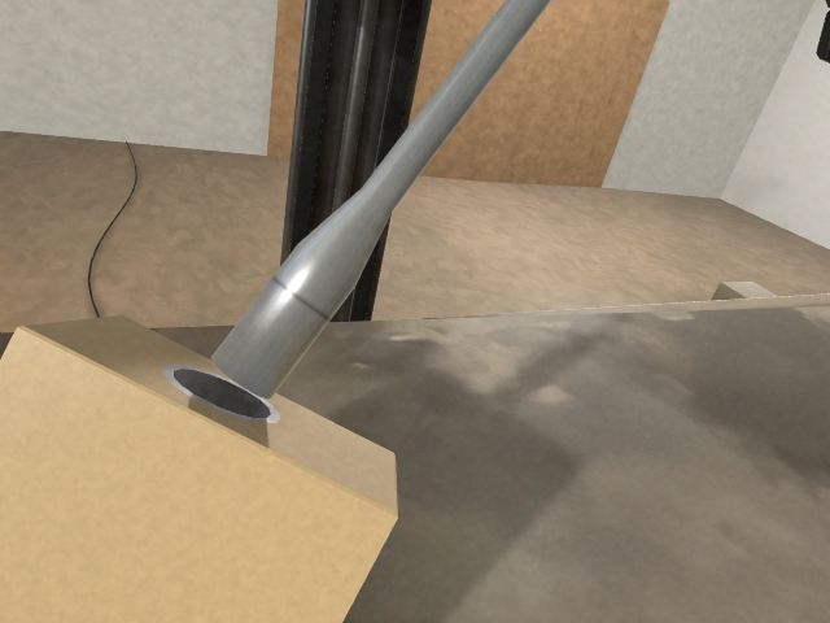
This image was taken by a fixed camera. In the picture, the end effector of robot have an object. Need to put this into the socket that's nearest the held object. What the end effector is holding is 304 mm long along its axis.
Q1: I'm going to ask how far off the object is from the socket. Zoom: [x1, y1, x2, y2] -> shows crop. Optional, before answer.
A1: [70, 190, 390, 510]
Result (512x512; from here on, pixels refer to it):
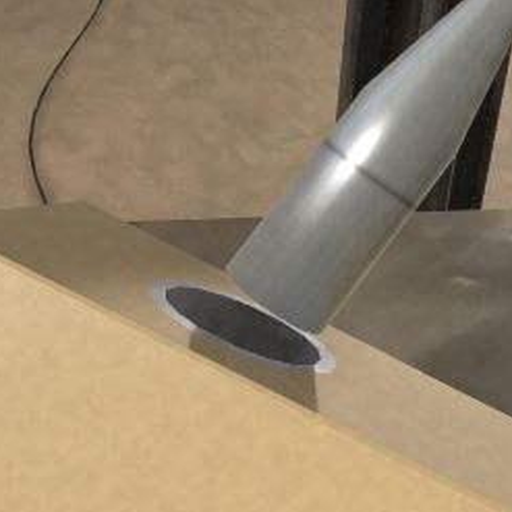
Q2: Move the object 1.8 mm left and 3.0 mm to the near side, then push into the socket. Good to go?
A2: No. Tilt the object's tail end 8° left and 3° to the near side, pivoting on its leading end. Then make that move, and slide it straight in.
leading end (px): (273, 302)
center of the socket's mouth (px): (245, 325)
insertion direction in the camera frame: [-0.47, 0.88, 0.02]
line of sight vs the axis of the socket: 73°
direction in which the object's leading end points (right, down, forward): [-0.57, 0.82, -0.07]
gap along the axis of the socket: 3.4 mm
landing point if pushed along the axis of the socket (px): (261, 325)
